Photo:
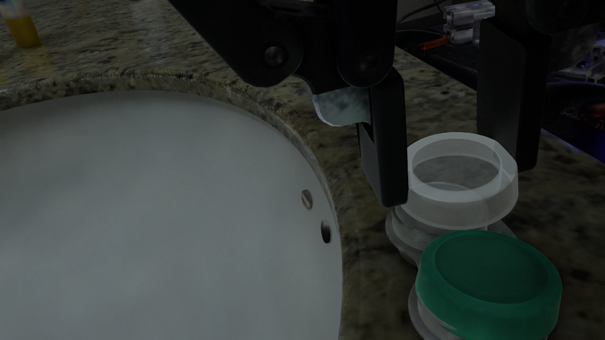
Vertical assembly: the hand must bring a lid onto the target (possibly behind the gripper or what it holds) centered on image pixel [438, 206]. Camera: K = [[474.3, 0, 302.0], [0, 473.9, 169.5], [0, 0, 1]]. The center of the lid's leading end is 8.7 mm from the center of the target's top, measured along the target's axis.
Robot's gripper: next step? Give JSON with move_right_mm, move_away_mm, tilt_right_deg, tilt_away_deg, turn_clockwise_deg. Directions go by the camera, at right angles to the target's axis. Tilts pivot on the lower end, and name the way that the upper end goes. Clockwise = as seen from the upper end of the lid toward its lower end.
{"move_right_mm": -4.2, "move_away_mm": 3.4, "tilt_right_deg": 1, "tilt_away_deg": 7, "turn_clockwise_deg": 0}

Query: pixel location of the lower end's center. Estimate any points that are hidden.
(454, 188)

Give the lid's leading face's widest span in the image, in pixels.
122

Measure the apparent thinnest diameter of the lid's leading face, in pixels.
77

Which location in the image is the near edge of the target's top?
(437, 236)

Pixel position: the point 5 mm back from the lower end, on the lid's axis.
(454, 174)

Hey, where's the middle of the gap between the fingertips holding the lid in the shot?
(444, 169)

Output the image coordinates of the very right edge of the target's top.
(489, 208)

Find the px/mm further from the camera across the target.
2.0

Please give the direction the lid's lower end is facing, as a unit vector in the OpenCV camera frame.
[0.19, 0.78, 0.60]

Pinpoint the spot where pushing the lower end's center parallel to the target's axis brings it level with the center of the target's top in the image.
(453, 214)

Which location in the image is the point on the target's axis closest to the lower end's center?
(438, 181)
